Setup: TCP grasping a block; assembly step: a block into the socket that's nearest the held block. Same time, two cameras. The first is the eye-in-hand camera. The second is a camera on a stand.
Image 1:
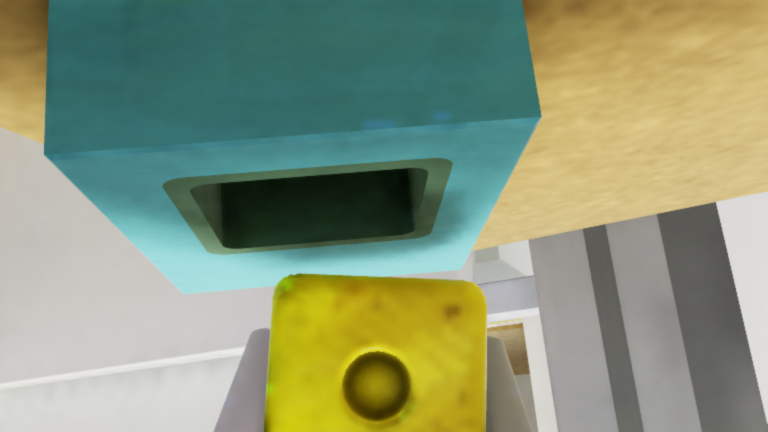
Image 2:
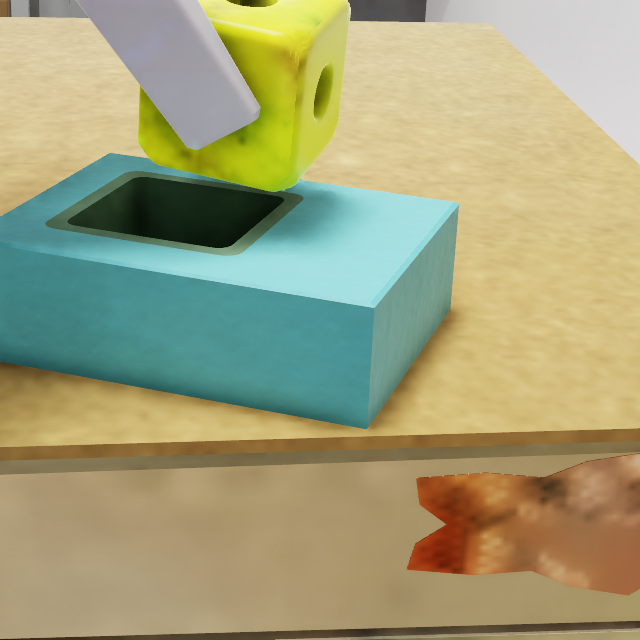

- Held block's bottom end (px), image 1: [379, 287]
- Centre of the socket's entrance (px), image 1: [315, 213]
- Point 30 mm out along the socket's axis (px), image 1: [327, 379]
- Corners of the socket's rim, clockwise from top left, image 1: [186, 185], [430, 166], [413, 234], [225, 250]
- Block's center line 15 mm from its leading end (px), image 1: [376, 367]
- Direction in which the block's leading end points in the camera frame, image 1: [0.04, -0.98, 0.21]
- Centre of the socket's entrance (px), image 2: [179, 210]
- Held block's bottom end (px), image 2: [239, 150]
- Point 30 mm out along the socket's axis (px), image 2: [179, 80]
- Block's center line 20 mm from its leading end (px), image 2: [245, 68]
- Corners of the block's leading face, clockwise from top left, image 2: [135, 163], [196, 105], [337, 137], [287, 200]
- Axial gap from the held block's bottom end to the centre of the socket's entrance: 12.6 mm
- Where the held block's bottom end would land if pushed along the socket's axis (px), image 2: [238, 202]
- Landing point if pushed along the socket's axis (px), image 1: [373, 224]
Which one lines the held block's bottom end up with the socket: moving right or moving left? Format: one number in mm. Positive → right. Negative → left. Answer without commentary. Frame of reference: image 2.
-13.6
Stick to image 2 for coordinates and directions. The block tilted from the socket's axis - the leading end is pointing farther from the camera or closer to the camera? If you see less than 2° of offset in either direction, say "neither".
Farther
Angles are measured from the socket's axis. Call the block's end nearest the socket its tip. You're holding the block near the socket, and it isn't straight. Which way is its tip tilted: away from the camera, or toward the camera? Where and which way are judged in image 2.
away
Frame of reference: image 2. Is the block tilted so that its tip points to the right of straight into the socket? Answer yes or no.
no
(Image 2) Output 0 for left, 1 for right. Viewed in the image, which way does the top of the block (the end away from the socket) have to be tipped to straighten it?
0
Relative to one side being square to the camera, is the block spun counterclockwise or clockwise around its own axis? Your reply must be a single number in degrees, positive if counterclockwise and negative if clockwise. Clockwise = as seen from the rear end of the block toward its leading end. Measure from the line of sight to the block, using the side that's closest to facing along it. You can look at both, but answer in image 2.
-19
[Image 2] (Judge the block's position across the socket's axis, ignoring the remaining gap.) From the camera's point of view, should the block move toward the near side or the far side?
Toward the near side.
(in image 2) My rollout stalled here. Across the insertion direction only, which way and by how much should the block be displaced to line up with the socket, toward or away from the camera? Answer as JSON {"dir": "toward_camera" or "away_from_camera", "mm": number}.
{"dir": "toward_camera", "mm": 6.2}
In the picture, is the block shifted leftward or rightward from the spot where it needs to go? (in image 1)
It's shifted rightward.
